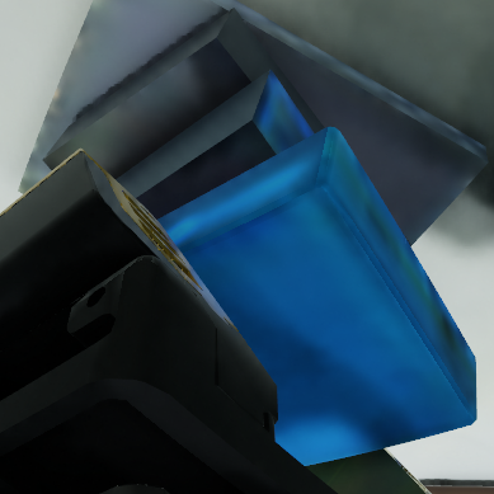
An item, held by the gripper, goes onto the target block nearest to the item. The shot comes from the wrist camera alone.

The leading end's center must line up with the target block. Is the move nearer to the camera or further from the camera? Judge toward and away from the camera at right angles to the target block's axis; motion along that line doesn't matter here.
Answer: Further

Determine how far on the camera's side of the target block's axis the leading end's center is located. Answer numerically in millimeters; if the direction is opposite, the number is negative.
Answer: 4.8

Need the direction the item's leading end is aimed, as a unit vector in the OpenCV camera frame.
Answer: [0.25, -0.50, 0.83]

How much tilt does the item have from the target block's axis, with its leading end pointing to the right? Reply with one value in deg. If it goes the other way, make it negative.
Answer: 1

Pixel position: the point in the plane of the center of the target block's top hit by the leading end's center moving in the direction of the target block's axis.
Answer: [245, 286]

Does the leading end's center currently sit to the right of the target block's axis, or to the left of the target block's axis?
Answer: Right

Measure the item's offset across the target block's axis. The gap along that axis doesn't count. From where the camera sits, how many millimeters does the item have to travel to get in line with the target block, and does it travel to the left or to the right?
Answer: 5.9 mm, to the left

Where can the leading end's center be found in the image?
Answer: [233, 326]
